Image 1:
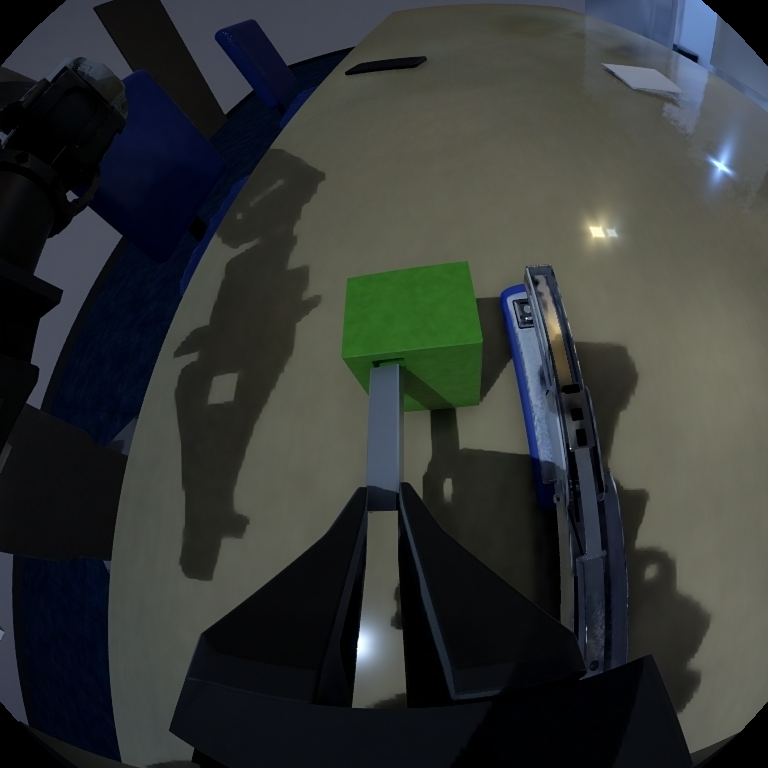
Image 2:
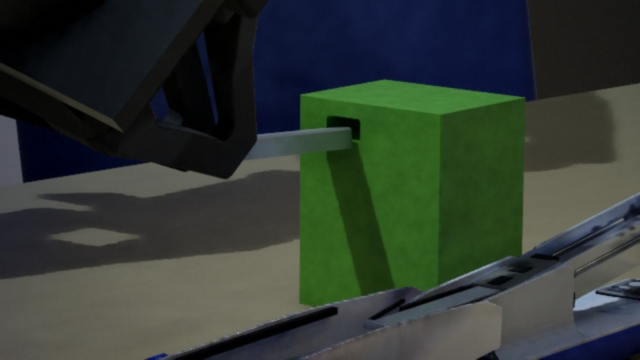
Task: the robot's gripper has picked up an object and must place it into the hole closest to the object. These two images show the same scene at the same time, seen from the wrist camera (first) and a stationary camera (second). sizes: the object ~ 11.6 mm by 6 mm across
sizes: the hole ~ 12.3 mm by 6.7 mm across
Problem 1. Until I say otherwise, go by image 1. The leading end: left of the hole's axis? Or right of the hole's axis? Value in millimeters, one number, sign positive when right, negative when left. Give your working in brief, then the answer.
Leading end at (386, 370), hole at (389, 363)
Gap along the axis ≈ 1.2 mm
Pushed straight in, it lands at (386, 367)
Its miss has a component of 2.7 px left
Scale that way ≈ 2.64 px/mm
Offset = 2.7 / 2.64 = 1.0 mm
=> -1.0

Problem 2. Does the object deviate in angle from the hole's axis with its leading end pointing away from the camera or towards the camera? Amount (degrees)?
Away, 3°

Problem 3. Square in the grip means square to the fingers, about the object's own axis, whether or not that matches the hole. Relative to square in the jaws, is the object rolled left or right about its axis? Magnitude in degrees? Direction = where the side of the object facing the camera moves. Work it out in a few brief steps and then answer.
Across its leading end, its midline runs from (372, 372) to (400, 367)
Square in the fingers, that would run from (371, 369) to (401, 370)
So it's rolled about 22° left
=> Left, 22°

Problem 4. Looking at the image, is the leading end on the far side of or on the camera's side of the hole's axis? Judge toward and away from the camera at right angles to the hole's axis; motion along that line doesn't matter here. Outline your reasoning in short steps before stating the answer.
Image 1: leading end at (386, 370), hole at (389, 363)
Image 2: leading end at (336, 138), hole at (343, 128)
Let g be the gap along the axis, d the offset away from image 1's camera, and s the offset to the right in image 1
s ≈ -1.0 mm
In image 1 it looks 2.5 mm out along the axis: 0.88 g + 0.47 d = 2.5
In image 2 it looks 2.2 mm across the axis (down is positive): 0.89 d + 0.46 s = 2.2
Solving: g = 1.2 mm, d = 3.0 mm
=> Far side

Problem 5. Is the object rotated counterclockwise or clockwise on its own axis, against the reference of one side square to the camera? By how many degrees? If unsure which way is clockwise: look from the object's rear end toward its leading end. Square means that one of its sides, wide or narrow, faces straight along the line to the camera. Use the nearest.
Counterclockwise, 21°

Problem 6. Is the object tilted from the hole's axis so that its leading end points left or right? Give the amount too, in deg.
Right, 1°

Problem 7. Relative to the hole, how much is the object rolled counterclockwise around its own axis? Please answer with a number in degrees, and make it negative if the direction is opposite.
8

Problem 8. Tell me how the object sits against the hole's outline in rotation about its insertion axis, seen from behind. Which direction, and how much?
Counterclockwise, 8 degrees
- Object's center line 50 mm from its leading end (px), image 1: (384, 503)
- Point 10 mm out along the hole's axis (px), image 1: (389, 387)
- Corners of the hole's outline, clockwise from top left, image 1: (371, 361), (403, 357), (407, 365), (375, 369)
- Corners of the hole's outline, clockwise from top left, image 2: (326, 114), (360, 119), (360, 143), (326, 138)
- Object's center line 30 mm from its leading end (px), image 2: (266, 145)
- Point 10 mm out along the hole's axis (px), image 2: (320, 133)
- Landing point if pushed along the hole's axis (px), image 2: (338, 137)
